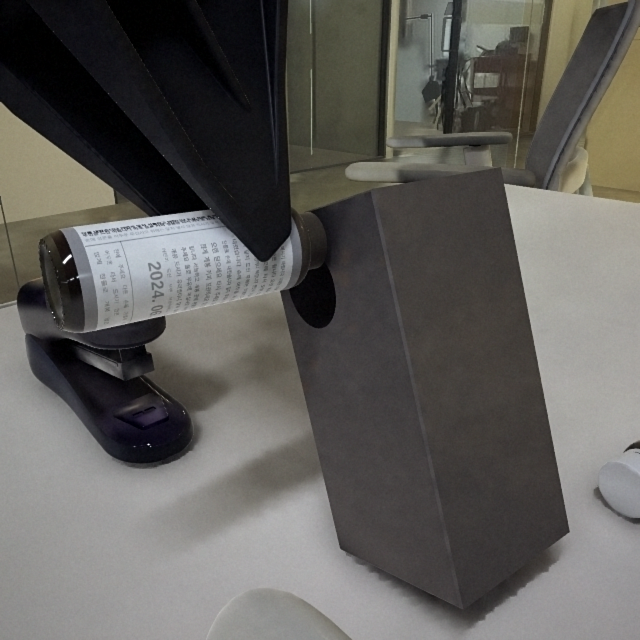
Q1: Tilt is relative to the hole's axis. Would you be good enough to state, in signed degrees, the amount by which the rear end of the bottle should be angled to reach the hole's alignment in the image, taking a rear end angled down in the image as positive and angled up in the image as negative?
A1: +2°
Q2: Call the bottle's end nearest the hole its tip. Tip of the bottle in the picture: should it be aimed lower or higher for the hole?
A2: higher
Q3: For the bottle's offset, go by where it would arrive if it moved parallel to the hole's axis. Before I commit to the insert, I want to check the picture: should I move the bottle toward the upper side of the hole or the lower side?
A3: Move it toward the lower side in the picture.
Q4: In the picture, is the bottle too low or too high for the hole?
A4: It's too high in the picture.
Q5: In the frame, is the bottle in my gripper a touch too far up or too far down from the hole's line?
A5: up
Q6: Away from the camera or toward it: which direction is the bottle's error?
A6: Toward the camera.
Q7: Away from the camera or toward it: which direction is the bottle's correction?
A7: Away from the camera.
